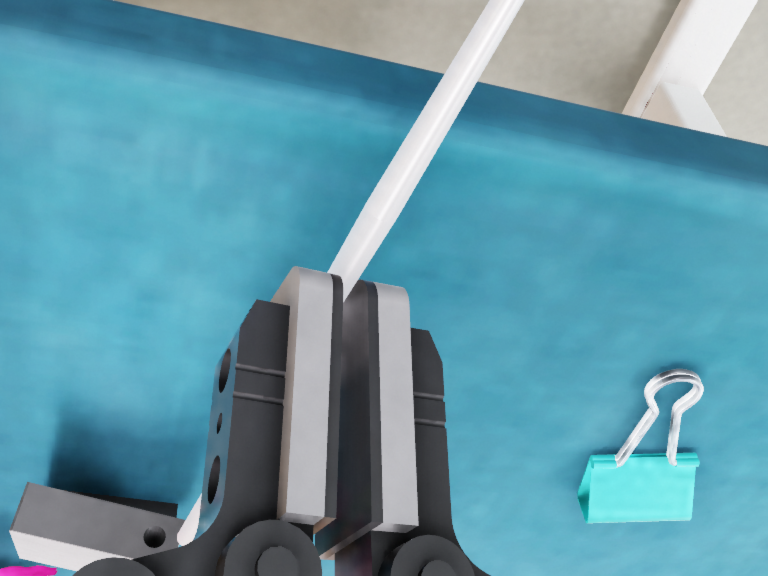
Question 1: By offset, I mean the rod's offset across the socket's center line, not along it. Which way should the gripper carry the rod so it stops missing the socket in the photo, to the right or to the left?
It should carry it to the left.

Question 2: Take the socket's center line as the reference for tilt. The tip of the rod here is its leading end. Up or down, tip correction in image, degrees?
Up 12°

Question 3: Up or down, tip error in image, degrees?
Down 12°

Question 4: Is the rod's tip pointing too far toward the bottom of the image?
Yes

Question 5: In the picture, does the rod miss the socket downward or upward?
It misses downward in the picture.

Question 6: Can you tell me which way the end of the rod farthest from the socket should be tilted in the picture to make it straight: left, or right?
Left

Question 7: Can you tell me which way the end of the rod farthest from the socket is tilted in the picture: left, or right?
Right

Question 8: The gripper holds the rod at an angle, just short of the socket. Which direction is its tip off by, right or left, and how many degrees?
Left, 7 degrees
